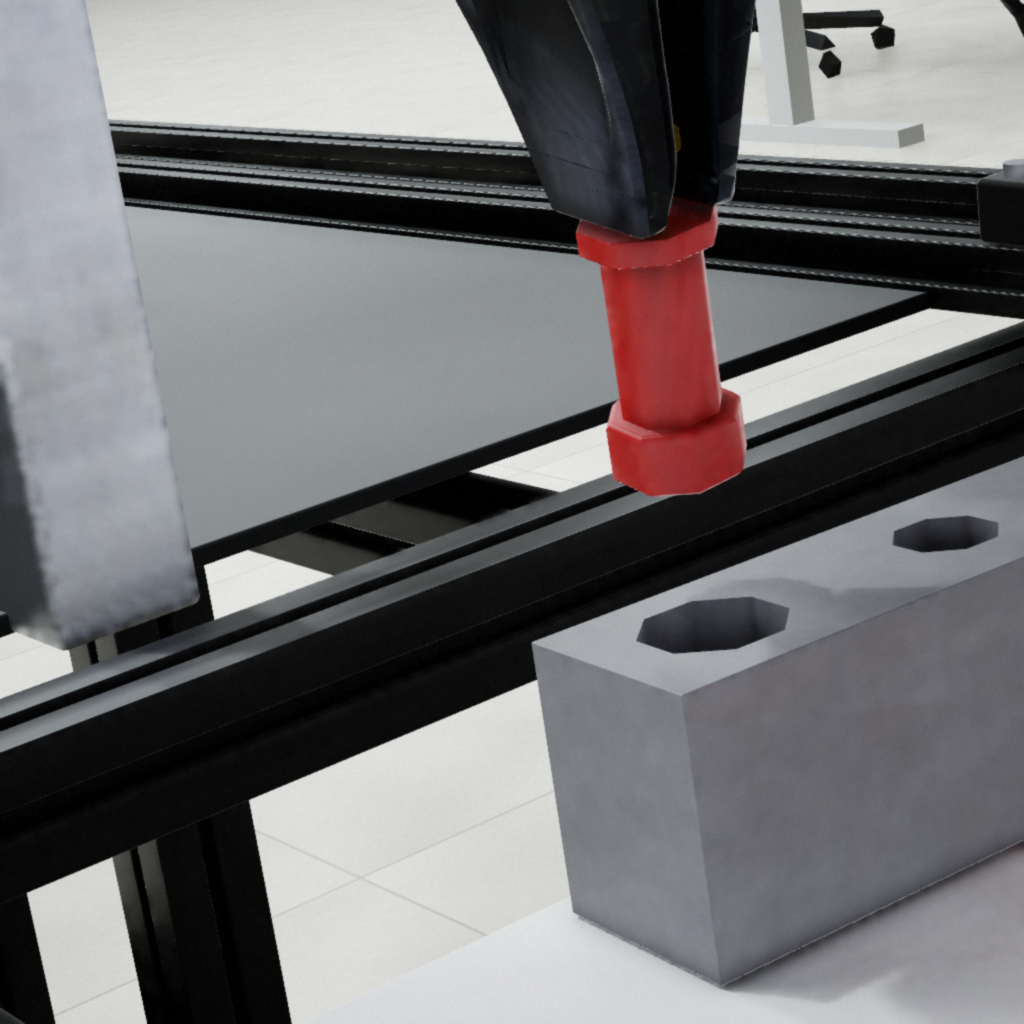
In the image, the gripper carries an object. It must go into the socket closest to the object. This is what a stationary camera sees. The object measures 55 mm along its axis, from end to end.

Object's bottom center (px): (681, 467)
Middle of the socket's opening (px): (713, 624)
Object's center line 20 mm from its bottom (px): (663, 344)
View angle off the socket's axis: 70°
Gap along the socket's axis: 20 mm
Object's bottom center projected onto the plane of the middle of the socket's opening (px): (698, 598)
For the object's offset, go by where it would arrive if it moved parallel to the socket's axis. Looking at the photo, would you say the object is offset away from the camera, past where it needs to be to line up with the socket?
Yes
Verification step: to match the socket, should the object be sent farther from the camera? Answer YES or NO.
NO
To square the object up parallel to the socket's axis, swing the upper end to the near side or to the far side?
Far side
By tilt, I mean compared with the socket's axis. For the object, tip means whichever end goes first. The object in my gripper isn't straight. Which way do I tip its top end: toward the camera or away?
Away from the camera.
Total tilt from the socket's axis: 11°
